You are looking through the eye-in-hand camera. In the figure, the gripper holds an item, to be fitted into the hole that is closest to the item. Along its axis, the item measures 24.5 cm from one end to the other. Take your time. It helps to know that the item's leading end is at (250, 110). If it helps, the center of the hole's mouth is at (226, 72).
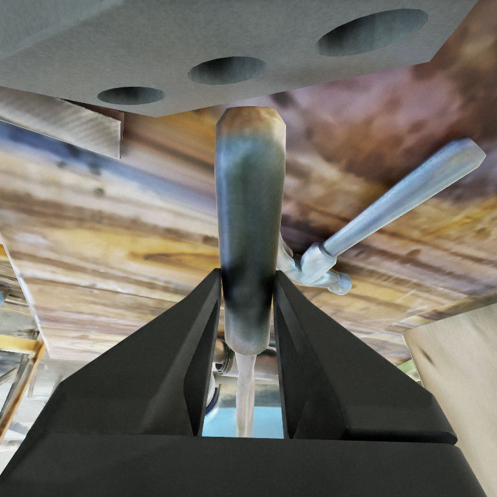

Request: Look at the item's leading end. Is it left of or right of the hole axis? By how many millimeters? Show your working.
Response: Leading end at (250, 110), hole at (226, 72)
Gap along the axis ≈ 11.7 mm
Pushed straight in, it lands at (247, 72)
Its miss has a component of 20.8 px right
Scale that way ≈ 2.86 px/mm
Offset = 20.8 / 2.86 = 7.3 mm
Answer: 7.3 mm right
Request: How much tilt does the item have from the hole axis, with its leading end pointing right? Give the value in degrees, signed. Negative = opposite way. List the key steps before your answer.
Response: Leading end at (250, 110)
50 mm back along its center line: (248, 238)
If it were straight, that would be at (260, 239)
The difference has a component of 11.4 px left
At about 2.28 px/mm, that's 11.4 / 2.28 = 5.0 mm
Its tail end leans asin(5.0 / 50) = 6° that way, so its leading end points right
Answer: 6
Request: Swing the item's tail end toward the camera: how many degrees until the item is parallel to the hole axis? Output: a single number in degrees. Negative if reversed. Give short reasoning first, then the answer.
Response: If it were straight, the item would be seen about 79° from end-on
It's seen about 82° from end-on
Its tail end leans 82 - 79 = 3° away from the camera, so its leading end points toward the camera
Answer: 3
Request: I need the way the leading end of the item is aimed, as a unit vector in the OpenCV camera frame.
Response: [0.01, -0.93, -0.37]
